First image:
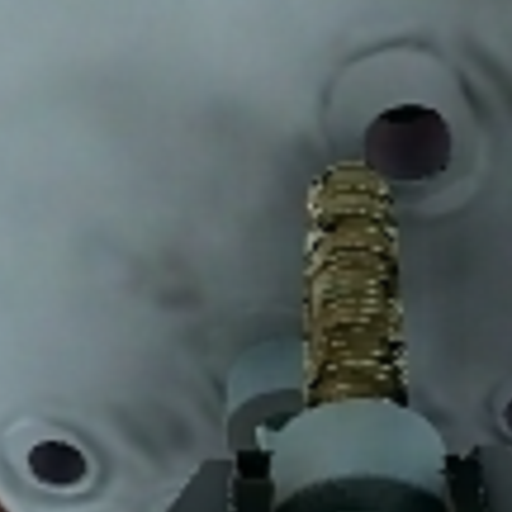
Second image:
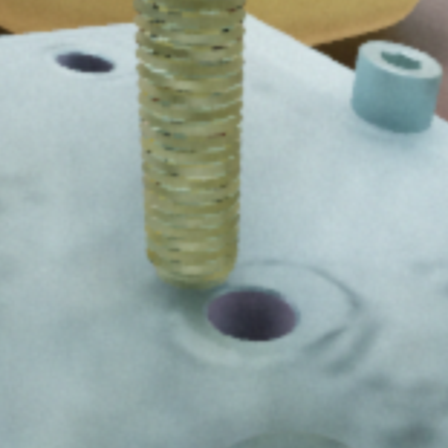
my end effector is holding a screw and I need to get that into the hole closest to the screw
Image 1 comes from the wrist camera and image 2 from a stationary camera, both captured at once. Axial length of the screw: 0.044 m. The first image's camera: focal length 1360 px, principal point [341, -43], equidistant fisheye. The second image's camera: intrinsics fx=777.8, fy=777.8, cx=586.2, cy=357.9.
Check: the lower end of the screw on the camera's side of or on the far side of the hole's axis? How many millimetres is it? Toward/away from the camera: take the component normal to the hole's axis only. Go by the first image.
Far side, 3 mm
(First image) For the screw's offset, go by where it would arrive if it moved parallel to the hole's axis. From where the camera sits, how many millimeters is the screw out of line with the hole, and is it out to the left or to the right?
6 mm, to the left
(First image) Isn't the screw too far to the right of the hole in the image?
No
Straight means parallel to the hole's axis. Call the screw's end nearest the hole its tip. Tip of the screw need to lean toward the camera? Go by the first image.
No
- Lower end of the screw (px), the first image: [351, 188]
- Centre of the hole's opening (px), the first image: [408, 145]
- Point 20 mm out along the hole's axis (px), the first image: [423, 268]
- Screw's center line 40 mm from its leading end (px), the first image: [361, 503]
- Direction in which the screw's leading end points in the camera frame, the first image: [-0.01, -0.40, 0.92]
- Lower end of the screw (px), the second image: [195, 273]
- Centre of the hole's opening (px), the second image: [253, 312]
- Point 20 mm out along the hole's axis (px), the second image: [271, 123]
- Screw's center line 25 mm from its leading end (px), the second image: [193, 11]
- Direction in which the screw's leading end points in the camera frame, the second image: [-0.29, 0.75, 0.59]
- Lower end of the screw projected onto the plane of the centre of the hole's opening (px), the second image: [195, 286]
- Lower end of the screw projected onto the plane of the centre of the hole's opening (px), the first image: [351, 179]
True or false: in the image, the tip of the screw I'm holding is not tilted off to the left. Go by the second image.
True
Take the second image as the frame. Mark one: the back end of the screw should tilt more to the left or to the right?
right
